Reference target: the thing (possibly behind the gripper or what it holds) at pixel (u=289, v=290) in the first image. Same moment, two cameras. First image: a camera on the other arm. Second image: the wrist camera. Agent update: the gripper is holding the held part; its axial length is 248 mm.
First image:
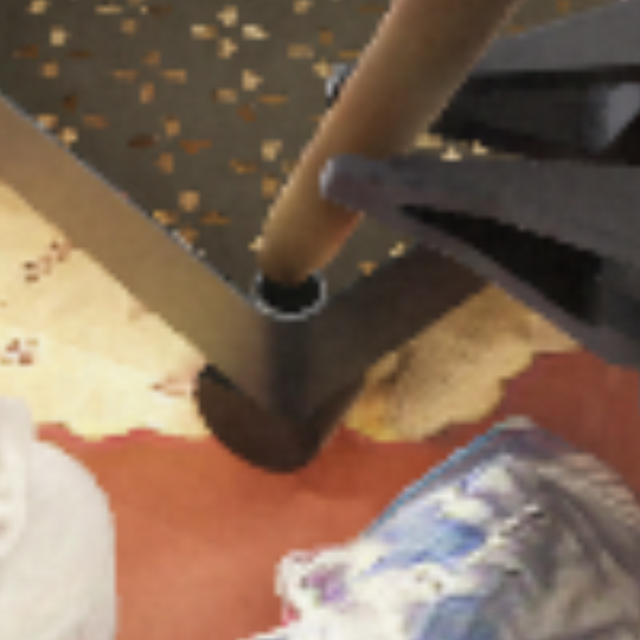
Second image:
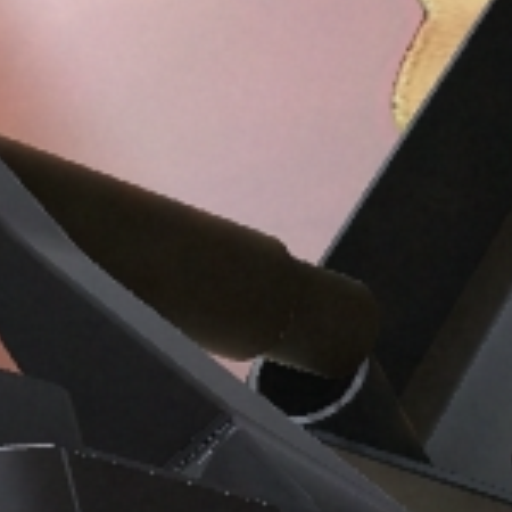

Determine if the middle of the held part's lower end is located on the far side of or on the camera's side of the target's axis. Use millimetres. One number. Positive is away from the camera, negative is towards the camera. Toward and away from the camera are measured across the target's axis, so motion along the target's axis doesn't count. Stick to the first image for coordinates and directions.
7.0
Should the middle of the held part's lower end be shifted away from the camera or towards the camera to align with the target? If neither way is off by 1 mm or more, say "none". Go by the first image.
towards
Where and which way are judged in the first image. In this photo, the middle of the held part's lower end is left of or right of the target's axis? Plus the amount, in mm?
0.9 mm left
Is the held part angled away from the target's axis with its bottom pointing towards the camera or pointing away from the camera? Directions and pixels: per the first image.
away
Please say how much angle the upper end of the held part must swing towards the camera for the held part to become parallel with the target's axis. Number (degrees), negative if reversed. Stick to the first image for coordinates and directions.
-27
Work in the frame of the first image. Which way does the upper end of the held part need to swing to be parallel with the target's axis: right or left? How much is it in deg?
11 degrees left
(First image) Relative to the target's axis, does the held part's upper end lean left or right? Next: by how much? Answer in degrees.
11 degrees right
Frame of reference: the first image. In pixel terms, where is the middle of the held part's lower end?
(286, 257)
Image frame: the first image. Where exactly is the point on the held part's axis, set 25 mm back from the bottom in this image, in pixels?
(307, 224)
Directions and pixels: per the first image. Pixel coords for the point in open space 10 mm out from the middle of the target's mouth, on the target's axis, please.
(290, 260)
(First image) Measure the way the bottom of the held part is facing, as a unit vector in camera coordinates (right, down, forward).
[-0.21, 0.25, 0.95]
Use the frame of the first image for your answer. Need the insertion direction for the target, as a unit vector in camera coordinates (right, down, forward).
[-0.02, 0.67, 0.74]
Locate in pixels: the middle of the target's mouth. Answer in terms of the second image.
(307, 371)
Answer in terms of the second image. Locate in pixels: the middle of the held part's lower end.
(342, 328)
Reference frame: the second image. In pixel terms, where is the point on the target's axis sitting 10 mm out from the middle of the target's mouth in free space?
(277, 325)
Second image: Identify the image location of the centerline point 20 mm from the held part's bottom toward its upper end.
(234, 292)
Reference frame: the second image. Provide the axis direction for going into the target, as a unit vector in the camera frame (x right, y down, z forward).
[0.49, 0.71, 0.51]
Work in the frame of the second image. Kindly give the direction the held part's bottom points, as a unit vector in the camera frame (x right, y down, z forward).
[0.80, 0.32, 0.51]
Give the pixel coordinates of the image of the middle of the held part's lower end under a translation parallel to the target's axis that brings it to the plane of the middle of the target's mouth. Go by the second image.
(352, 345)
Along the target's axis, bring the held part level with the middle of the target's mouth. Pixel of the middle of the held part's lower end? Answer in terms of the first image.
(285, 268)
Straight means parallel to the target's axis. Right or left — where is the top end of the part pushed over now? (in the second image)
It is pushed over to the left.
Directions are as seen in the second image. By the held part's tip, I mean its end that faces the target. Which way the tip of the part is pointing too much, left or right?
It points too much to the right.
